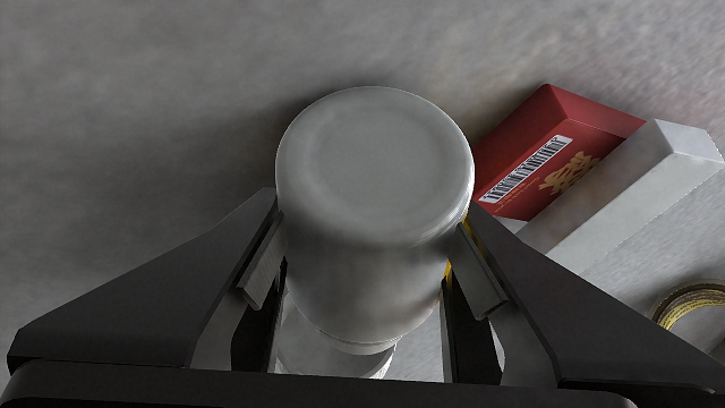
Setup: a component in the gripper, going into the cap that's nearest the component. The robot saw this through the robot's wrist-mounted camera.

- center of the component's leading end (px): (361, 307)
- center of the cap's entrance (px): (334, 325)
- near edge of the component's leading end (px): (358, 355)
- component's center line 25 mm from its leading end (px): (366, 258)
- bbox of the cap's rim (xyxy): [275, 272, 393, 382]
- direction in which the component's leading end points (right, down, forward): [-0.04, 0.54, 0.84]
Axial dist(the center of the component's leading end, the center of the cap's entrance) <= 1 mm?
no
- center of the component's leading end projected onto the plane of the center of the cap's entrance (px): (360, 317)
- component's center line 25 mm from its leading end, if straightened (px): (366, 260)
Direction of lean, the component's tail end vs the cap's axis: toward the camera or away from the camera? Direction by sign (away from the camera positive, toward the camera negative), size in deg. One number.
0.8
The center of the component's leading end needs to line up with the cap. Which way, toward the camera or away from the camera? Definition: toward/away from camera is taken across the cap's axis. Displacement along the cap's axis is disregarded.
toward
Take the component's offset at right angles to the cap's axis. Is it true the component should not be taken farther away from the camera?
Yes
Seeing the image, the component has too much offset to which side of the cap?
The right
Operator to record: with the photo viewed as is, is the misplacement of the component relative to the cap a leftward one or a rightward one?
Rightward
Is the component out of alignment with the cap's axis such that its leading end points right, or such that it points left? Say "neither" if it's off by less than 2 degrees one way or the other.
neither
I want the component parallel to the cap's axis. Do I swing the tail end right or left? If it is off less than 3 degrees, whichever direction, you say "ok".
ok
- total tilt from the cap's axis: 0.9 degrees
